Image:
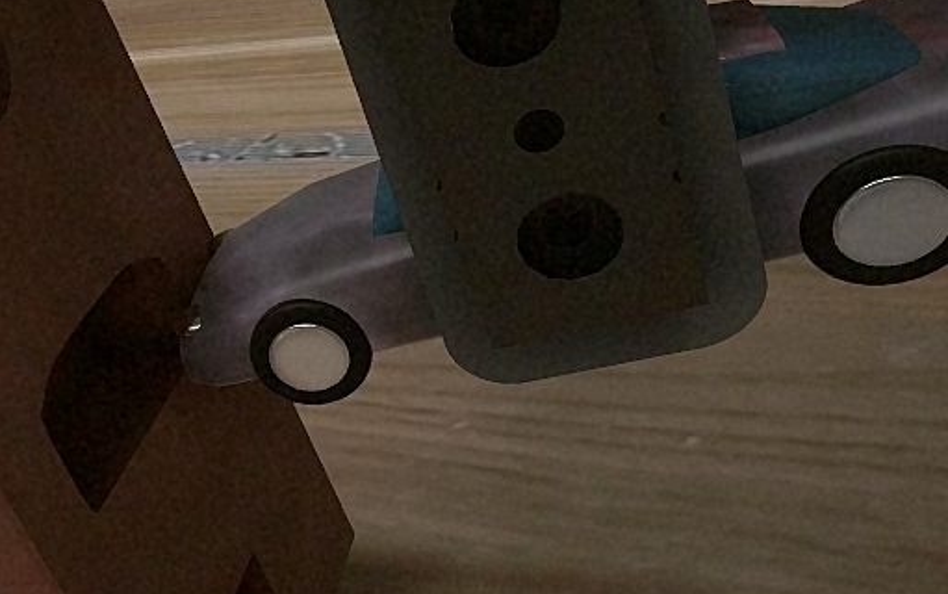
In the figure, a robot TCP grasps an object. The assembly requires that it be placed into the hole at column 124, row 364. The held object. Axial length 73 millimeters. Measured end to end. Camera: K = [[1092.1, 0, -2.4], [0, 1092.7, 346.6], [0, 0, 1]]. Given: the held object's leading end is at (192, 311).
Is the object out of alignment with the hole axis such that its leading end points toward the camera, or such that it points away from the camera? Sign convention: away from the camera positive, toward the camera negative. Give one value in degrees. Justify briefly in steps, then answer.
If it were straight, the object would be seen about 62° from end-on
It's seen about 70° from end-on
Its tail end leans 70 - 62 = 8° away from the camera, so its leading end points toward the camera
Answer: -8
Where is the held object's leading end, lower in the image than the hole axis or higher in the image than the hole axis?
higher
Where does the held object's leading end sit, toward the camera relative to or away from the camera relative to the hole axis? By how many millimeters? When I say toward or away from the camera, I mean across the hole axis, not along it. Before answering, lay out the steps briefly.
Leading end at (192, 311), hole at (124, 364)
Gap along the axis ≈ 1.7 mm
Pushed straight in, it lands at (179, 314)
Its miss has a component of 64.4 px away from the camera
Scale that way ≈ 4.95 px/mm
Offset = 64.4 / 4.95 = 13.0 mm
Answer: 13.0 mm away
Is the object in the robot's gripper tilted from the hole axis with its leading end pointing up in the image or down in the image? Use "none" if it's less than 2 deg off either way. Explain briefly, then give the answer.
Leading end at (192, 311)
50 mm back along its center line: (733, 161)
If it were straight, that would be at (740, 184)
The difference has a component of 26.1 px up in the image
At about 12.13 px/mm, that's 26.1 / 12.13 = 2.2 mm
Its tail end leans asin(2.2 / 50) = 3° that way, so its leading end points down in the image
Answer: down
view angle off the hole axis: 57 deg
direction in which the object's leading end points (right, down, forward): [-0.83, 0.24, 0.50]
